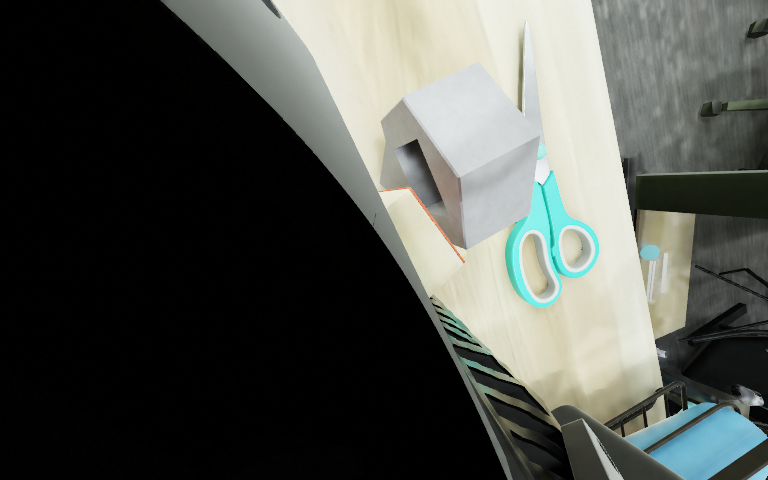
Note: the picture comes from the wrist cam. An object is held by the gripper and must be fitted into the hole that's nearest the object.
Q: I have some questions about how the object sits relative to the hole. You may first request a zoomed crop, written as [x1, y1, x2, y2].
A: [340, 70, 650, 380]
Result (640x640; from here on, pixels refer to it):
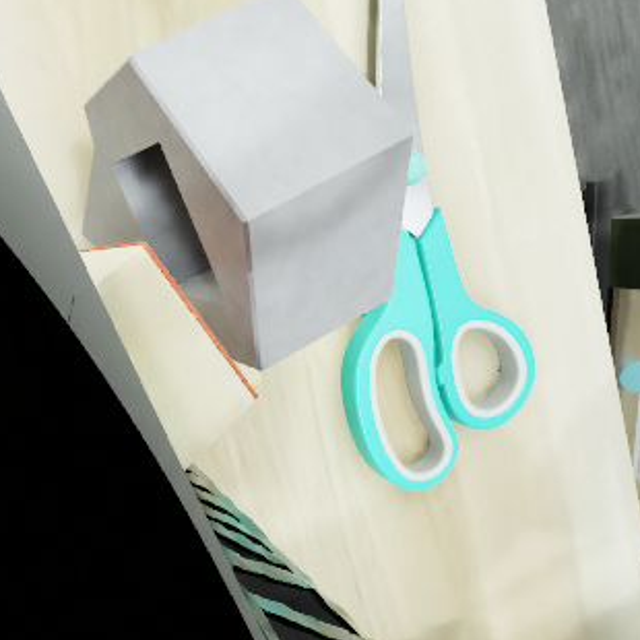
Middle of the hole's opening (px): [163, 228]
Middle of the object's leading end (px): [161, 316]
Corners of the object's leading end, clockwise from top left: [80, 249], [145, 240], [260, 397], [172, 368]
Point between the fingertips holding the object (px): [112, 357]
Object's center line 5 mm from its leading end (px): [139, 336]
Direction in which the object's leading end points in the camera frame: [0.73, -0.66, 0.16]
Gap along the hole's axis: 14.7 mm
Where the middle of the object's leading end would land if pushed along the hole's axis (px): [238, 275]

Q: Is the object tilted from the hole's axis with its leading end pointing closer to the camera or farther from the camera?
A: Farther

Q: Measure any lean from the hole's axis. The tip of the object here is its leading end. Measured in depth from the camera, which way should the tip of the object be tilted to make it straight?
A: Toward the camera

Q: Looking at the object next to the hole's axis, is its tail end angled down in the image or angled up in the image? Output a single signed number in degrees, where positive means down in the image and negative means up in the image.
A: 14

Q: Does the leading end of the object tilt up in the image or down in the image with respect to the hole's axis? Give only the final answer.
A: Up

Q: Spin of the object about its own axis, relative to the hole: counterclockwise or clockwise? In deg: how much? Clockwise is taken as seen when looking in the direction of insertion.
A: 0°

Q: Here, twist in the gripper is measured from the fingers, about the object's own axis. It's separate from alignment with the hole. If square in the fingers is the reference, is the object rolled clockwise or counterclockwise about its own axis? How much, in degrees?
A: 0°

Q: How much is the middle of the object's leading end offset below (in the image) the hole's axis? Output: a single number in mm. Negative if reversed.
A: 13.7

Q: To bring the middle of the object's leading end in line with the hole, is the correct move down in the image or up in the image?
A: Up

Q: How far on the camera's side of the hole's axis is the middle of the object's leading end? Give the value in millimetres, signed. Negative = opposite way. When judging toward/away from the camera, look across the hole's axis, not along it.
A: 22.9

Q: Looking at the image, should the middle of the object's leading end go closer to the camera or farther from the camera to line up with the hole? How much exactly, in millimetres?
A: Farther, 22.9 mm
